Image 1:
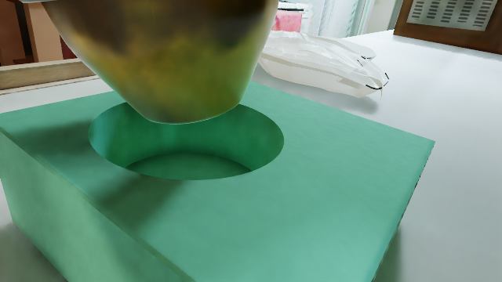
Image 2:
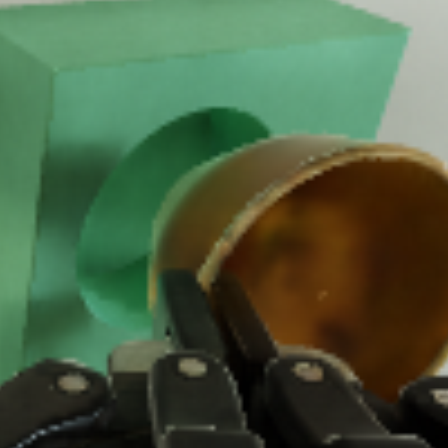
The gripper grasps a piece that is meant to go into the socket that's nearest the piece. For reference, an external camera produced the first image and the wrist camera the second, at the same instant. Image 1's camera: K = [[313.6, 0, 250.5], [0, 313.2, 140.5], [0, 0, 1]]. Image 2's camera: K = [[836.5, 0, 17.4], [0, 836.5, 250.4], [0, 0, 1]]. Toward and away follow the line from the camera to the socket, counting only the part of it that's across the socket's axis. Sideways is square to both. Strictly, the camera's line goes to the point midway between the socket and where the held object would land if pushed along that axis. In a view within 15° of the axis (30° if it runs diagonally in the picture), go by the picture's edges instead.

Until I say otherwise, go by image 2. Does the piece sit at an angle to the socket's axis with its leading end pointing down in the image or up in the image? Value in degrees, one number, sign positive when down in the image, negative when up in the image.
1
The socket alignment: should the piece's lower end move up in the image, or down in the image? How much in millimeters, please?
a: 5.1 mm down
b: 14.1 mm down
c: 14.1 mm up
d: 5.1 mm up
a
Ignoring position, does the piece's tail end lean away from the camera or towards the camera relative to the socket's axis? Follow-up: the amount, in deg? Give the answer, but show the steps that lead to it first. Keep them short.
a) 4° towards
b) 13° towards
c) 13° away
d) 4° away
If it were straight, the piece would be seen about 52° from end-on
It's seen about 39° from end-on
Its tail end leans 52 - 39 = 13° towards the camera, so its leading end points away from the camera
Final answer: b
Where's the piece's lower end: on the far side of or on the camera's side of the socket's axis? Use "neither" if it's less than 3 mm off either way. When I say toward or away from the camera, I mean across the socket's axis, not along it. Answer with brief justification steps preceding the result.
Image 2: leading end at (214, 224), socket at (183, 225)
Image 1: leading end at (193, 103), socket at (192, 126)
Let g be the gap along the axis, d the offset away from image 2's camera, and s the offset downward in image 2
s ≈ -5.1 mm
In image 2 it looks 5.9 mm out along the axis: 0.77 g + 0.64 d + 0.01 s = 5.9
In image 1 it looks 0.1 mm across the axis (right is positive): 0.99 d + 0.14 s = 0.1
Solving: g = 7.0 mm, d = 0.8 mm
Final answer: neither
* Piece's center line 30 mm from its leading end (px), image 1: (174, 15)
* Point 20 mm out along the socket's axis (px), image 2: (233, 264)
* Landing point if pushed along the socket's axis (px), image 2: (197, 211)
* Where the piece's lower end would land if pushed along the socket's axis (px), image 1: (192, 120)
